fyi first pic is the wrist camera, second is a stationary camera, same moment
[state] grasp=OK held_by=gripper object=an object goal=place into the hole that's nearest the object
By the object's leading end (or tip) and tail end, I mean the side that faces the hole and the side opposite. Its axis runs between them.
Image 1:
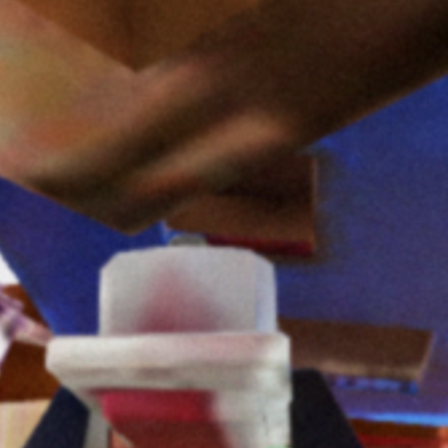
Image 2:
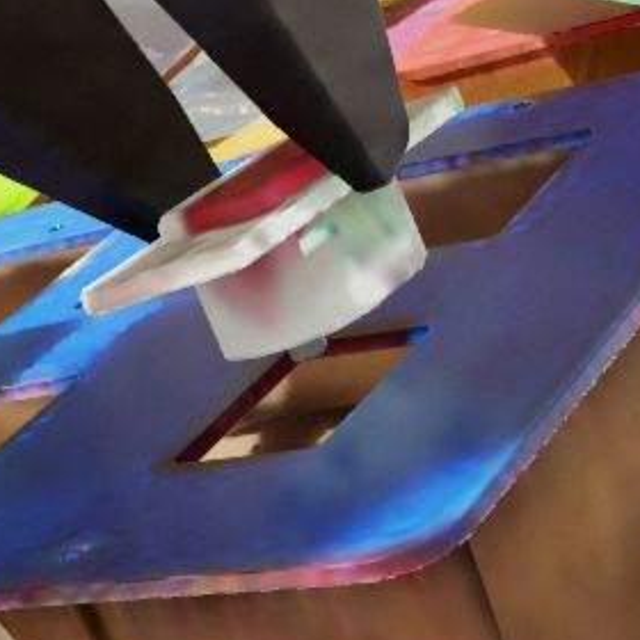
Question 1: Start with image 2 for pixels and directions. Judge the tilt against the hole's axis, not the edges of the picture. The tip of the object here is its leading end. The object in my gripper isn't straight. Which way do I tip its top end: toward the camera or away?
Toward the camera.

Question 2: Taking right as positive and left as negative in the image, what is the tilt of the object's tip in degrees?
4°

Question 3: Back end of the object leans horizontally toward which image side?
Left

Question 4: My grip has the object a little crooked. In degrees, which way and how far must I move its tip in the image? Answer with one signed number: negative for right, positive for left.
4°

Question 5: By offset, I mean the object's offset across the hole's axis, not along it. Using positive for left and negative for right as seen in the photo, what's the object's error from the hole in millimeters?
-6.1 mm
